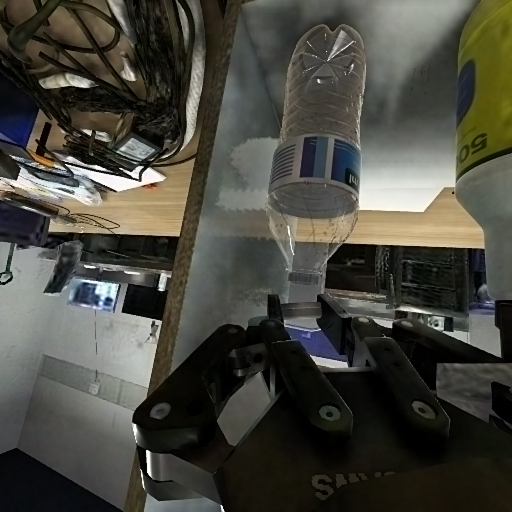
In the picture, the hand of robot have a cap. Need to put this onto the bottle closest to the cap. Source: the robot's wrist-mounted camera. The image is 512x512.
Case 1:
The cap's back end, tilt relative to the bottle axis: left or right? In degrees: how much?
Right, 11°
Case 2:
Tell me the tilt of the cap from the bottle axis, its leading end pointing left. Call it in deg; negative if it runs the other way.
11
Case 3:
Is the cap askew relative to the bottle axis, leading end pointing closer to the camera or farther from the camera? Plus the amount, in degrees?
Farther, 1°
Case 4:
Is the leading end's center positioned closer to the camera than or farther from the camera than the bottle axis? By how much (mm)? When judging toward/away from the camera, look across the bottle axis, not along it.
Can't tell exactly from this view: somewhere between 22.0 mm closer and 7.0 mm farther. I'd look again from closer, or from another side.
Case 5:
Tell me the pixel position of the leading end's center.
x=299, y=303
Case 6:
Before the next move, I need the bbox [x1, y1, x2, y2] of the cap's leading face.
[278, 301, 320, 304]
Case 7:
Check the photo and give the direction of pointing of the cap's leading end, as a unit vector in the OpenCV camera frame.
[-0.05, -0.97, 0.23]
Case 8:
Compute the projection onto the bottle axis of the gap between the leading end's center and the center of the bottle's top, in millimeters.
14.2 mm
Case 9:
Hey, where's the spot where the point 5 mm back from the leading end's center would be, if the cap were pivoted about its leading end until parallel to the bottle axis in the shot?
x=298, y=311
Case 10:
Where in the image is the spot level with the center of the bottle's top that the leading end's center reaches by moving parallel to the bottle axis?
x=301, y=281
